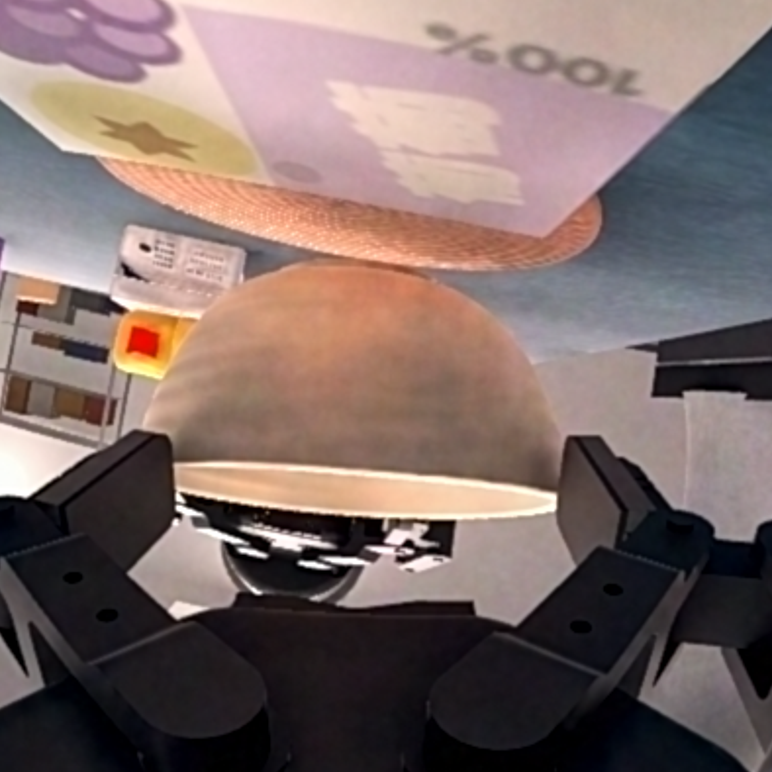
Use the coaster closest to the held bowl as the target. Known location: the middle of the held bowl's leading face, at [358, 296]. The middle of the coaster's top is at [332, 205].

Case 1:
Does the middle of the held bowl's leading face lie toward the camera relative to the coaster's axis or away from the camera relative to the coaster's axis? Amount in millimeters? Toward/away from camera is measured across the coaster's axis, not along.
Unclear from this view: probably between 9 mm toward and 1 mm away. A closer look or another angle would help.

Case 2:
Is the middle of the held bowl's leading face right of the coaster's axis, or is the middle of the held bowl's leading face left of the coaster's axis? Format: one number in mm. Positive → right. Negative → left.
13

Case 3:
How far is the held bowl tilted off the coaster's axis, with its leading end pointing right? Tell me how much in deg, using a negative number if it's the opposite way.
-5

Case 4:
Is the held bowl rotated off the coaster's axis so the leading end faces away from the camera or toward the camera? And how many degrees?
away, 15 degrees

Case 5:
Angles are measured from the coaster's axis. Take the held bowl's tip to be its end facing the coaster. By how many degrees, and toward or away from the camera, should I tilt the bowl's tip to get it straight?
15 degrees, toward the camera.

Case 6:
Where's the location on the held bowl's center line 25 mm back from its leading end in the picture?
[351, 381]

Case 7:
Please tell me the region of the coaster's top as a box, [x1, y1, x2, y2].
[79, 87, 594, 271]

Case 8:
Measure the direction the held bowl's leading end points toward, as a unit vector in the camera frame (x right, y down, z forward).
[0.07, -0.92, 0.39]

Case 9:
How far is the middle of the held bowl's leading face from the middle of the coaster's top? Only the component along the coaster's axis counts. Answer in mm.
26 mm

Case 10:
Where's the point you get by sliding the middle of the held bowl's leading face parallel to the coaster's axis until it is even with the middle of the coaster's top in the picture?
[375, 210]

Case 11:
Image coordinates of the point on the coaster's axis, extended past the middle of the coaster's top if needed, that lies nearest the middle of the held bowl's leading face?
[315, 289]

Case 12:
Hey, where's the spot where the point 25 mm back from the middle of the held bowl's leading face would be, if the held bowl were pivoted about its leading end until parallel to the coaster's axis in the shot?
[342, 383]
